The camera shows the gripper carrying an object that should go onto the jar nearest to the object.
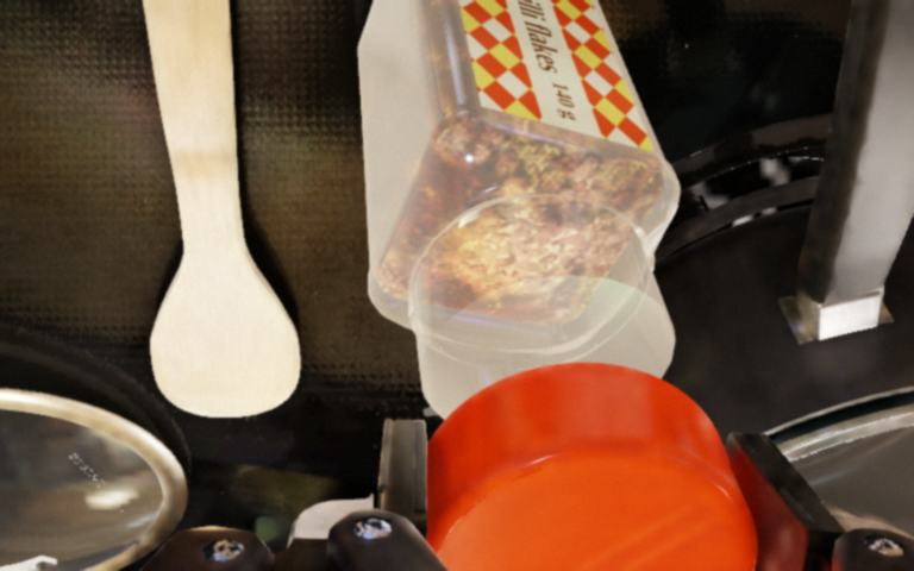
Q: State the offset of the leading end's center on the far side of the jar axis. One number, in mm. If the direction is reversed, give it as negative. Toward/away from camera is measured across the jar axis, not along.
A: 5
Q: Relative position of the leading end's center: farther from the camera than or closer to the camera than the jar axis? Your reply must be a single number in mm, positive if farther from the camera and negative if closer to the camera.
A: 5
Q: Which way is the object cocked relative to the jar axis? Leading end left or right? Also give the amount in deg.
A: 1° right
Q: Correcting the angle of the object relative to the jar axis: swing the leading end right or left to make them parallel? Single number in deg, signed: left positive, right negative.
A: 1
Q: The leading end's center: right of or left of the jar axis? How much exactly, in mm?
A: 1 mm left
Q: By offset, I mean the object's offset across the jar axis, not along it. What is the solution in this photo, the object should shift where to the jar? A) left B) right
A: B
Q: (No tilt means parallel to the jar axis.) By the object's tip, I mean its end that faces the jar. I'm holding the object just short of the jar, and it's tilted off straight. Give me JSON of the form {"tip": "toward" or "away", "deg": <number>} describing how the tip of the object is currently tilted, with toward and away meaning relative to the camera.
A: {"tip": "away", "deg": 19}
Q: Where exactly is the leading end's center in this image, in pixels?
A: (570, 492)
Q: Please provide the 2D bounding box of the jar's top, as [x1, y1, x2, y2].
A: [419, 275, 674, 441]
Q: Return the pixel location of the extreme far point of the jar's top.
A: (564, 437)
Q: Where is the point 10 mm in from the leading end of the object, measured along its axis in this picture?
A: (578, 531)
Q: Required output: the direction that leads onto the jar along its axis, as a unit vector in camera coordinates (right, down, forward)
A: [-0.11, -0.71, 0.69]
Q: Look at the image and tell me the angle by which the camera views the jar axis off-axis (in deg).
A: 52
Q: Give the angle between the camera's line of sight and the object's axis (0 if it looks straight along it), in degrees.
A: 41
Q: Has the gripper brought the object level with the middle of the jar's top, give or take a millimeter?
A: No
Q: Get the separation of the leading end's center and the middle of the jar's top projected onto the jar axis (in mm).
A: 25
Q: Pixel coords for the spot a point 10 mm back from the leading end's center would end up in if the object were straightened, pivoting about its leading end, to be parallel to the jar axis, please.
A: (581, 542)
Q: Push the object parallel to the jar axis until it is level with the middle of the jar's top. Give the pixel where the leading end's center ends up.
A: (545, 383)
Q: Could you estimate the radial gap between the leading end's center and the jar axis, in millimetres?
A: 5
